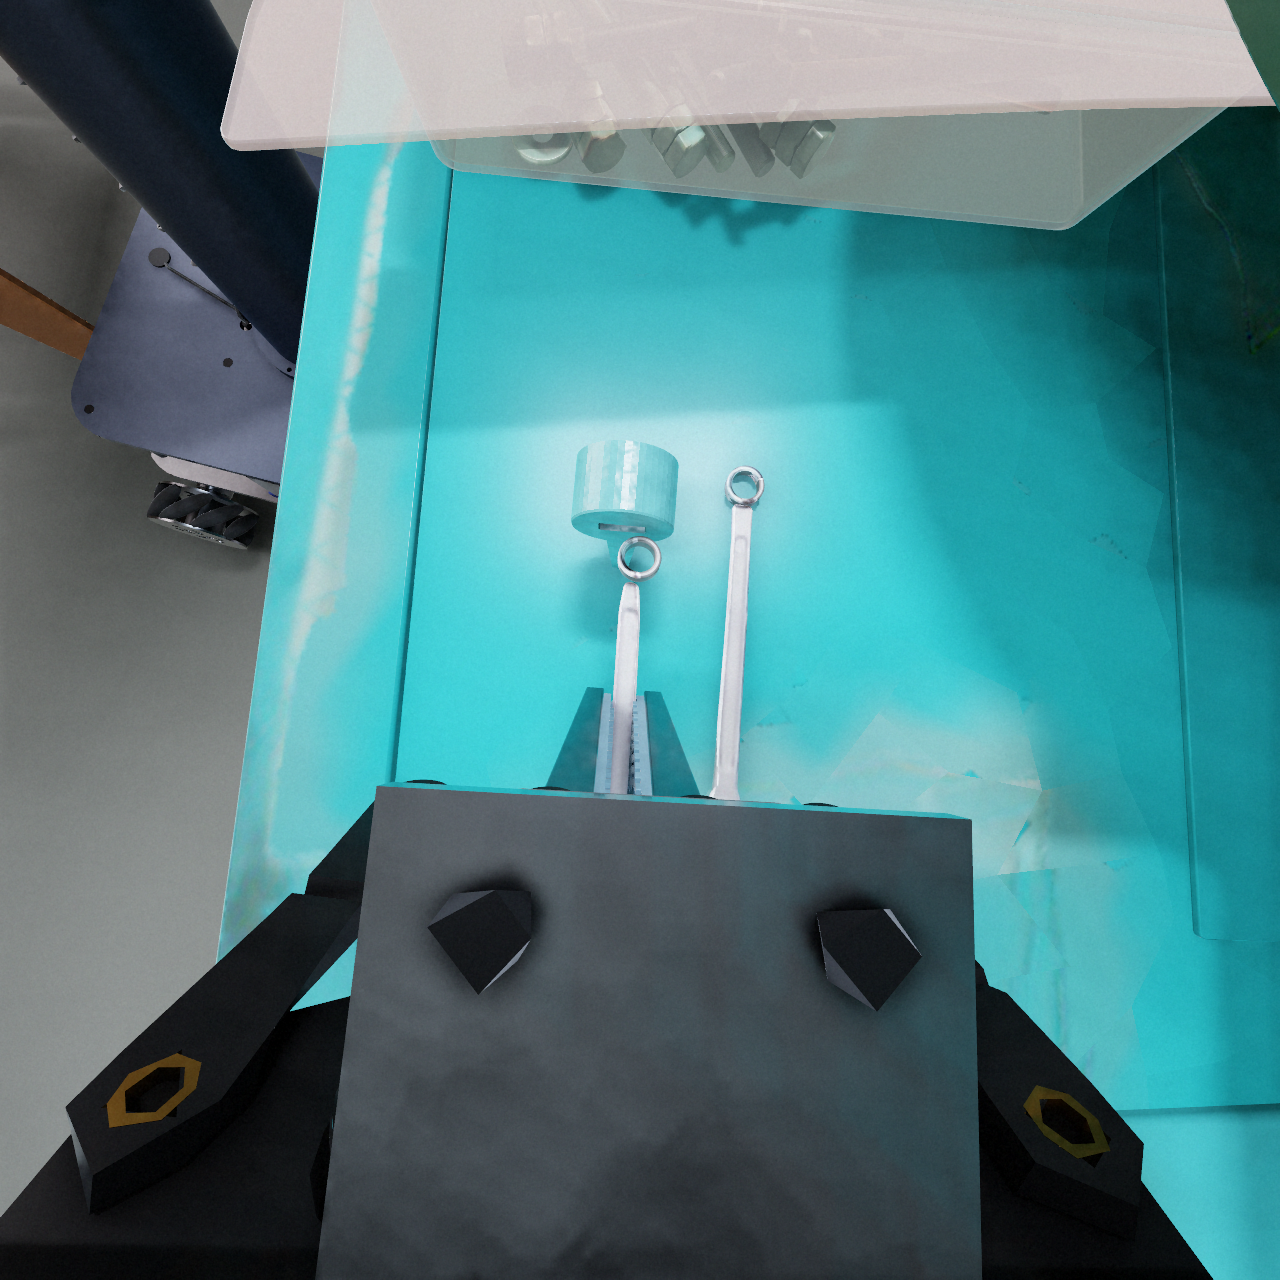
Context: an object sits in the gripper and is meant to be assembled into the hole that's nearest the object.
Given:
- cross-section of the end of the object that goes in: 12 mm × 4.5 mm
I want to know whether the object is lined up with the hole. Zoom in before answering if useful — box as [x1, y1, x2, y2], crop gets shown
[570, 510, 760, 700]
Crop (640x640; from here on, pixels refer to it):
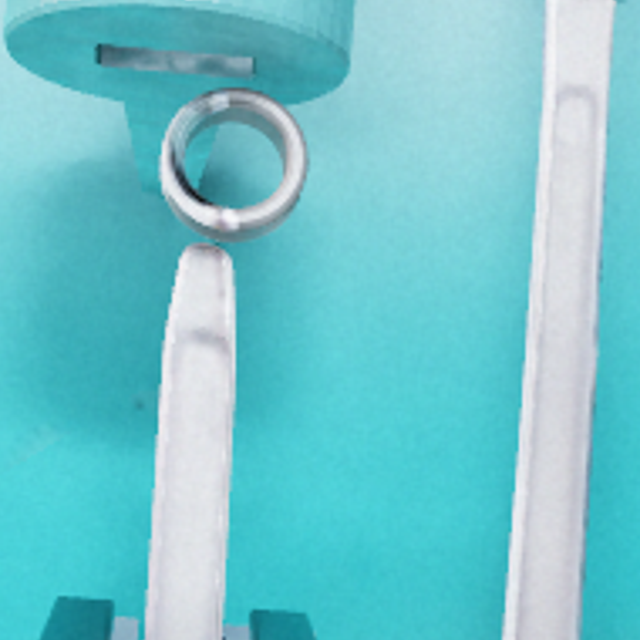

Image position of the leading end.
[238, 95]

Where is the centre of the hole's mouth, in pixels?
[176, 62]

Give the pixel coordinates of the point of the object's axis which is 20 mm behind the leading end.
[223, 328]

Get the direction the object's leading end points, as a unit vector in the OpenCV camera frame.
[0.06, -0.98, 0.19]

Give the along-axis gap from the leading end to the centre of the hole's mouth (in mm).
2

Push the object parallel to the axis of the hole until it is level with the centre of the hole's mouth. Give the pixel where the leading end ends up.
[240, 66]

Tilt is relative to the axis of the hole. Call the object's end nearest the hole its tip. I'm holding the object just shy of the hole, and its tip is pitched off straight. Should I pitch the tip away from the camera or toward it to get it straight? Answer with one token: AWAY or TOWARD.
TOWARD

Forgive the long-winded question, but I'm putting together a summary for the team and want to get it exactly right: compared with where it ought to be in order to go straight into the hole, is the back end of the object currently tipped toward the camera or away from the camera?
Toward
